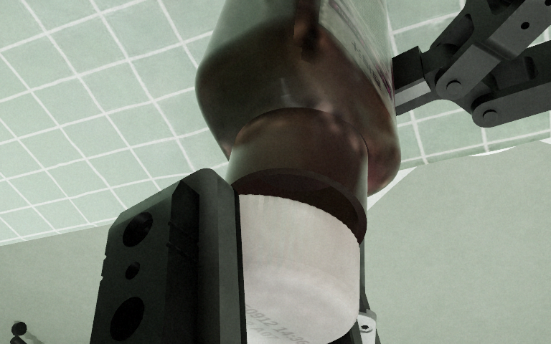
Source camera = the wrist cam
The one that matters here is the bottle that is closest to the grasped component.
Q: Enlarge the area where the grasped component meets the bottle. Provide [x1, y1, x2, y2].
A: [0, 4, 340, 344]
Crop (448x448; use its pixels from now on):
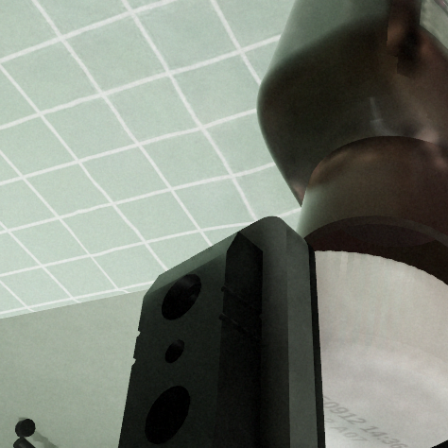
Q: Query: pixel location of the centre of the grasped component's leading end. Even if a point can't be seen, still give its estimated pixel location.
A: (347,321)
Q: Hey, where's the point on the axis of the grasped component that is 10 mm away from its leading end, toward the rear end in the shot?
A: (341,377)
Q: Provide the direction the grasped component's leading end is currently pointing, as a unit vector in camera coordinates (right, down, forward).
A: [0.09, -0.79, 0.60]
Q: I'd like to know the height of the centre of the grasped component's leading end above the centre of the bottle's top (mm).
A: 7
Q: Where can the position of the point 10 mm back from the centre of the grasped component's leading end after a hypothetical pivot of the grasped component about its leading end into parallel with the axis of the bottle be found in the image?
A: (339,371)
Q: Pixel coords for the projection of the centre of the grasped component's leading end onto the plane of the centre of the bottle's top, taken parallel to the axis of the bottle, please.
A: (352,287)
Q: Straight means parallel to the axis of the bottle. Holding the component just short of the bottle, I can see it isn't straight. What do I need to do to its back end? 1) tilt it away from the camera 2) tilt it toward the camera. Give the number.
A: 2
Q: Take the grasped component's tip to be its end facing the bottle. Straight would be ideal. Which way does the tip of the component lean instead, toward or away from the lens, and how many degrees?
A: Toward the lens, 9.3°
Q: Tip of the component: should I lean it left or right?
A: Right.
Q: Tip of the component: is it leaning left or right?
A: Left.
